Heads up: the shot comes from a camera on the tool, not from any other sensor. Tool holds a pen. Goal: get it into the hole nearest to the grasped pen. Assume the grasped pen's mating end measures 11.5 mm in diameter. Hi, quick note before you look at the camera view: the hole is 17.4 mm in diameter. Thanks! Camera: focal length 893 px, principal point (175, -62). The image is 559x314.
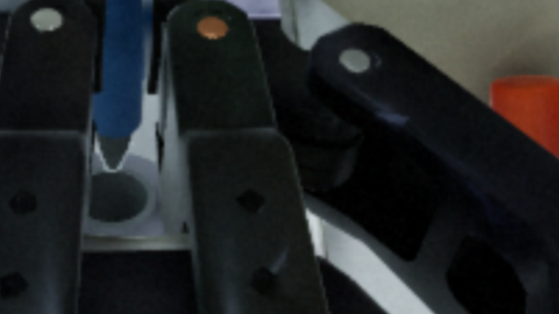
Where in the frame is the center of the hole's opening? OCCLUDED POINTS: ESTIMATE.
(111, 196)
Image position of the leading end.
(112, 164)
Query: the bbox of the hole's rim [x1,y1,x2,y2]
[74, 171, 148, 222]
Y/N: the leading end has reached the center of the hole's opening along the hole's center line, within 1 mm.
No
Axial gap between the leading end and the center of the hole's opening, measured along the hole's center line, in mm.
15.6 mm
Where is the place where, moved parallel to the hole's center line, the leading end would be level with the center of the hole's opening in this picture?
(109, 219)
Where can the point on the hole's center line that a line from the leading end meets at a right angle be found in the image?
(114, 142)
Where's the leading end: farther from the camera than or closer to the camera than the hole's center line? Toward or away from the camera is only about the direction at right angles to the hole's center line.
Closer
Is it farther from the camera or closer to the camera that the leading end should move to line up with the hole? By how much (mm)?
Farther, 7.8 mm
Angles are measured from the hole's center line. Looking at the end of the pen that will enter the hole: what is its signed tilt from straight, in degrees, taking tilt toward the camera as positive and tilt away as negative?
-12°
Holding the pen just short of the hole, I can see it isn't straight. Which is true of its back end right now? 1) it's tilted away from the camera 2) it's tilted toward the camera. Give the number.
2
